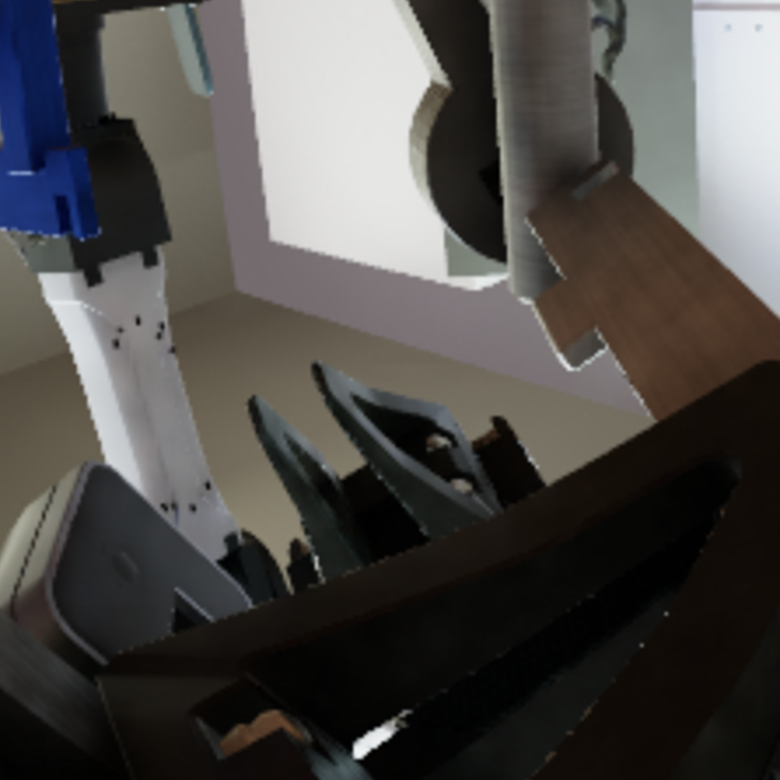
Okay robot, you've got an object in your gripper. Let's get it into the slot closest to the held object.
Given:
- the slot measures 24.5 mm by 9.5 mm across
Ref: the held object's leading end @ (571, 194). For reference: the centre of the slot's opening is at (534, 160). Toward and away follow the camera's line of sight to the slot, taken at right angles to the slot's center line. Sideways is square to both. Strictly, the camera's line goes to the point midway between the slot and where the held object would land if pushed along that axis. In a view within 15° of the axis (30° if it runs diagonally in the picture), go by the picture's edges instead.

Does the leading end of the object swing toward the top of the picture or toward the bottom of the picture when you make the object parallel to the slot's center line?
down
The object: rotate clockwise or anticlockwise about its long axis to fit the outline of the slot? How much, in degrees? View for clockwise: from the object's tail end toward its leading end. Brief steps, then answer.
Across its leading end, its midline runs from (530, 225) to (612, 163)
Matched to the slot, that would run from (527, 220) to (615, 169)
So it's rolled about 7° anticlockwise
Answer: clockwise, 7°
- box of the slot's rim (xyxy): [477, 114, 589, 207]
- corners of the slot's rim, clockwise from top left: (477, 172), (570, 114), (589, 150), (497, 207)
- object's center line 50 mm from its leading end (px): (652, 292)
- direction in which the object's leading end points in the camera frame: [-0.19, -0.35, 0.92]
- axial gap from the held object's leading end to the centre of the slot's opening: 27.9 mm
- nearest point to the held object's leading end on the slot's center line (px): (575, 186)
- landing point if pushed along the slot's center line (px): (530, 168)
